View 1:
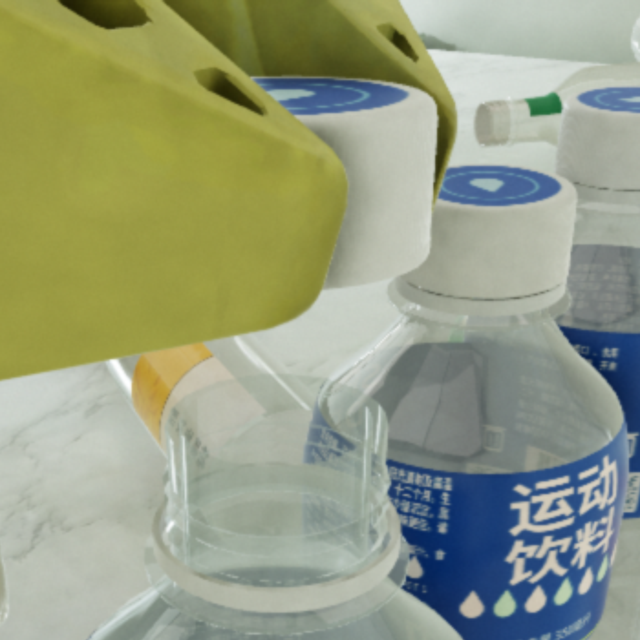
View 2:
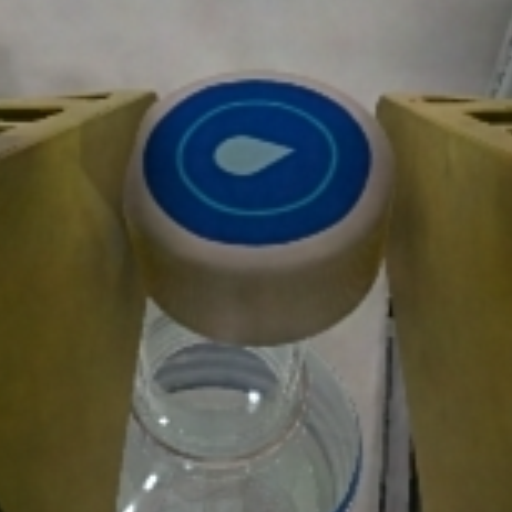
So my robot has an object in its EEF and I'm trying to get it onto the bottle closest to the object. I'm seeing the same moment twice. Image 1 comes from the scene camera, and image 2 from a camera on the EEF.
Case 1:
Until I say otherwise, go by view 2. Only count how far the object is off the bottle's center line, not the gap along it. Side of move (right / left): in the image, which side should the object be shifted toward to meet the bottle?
Left

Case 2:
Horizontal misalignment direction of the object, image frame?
right

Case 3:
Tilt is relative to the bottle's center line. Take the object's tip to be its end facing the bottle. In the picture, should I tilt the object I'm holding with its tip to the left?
Yes

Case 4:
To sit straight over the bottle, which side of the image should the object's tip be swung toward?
Left

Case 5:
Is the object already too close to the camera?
No

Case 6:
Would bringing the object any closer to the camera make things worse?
No
